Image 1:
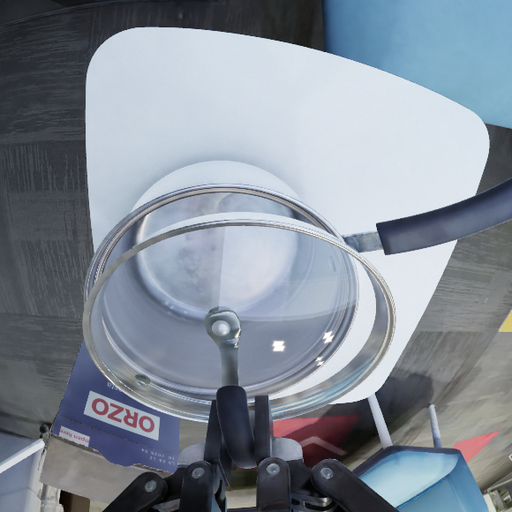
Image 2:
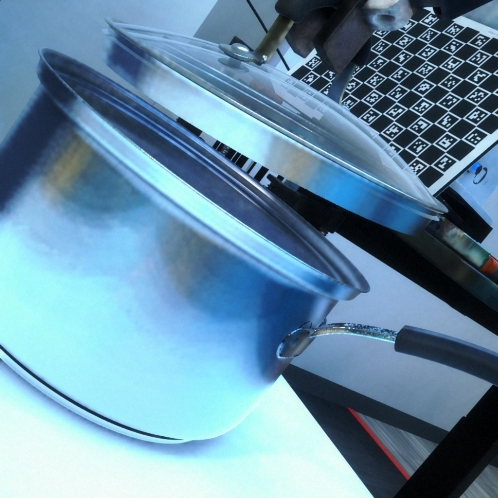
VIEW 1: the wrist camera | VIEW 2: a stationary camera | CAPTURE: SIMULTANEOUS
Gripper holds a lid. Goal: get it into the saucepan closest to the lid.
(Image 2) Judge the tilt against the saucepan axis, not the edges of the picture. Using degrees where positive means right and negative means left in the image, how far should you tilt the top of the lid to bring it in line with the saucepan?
7°

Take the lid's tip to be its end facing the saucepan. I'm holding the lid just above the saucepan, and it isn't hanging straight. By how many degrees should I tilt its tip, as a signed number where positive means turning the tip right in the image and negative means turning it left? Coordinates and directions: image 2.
-7°

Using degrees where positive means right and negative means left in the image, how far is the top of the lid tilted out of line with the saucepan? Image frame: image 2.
-7°

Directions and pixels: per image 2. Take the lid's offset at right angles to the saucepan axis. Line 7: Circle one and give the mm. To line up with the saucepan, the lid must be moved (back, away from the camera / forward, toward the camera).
Back, away from the camera, 1.3 mm

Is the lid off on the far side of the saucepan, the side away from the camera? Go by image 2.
No

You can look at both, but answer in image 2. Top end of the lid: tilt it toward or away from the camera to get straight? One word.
away

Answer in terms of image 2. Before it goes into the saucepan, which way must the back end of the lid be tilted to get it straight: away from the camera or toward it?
The back end must be tilted 3° away from the camera.

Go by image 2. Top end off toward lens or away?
toward

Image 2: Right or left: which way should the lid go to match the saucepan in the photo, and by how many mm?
Left, 11.8 mm
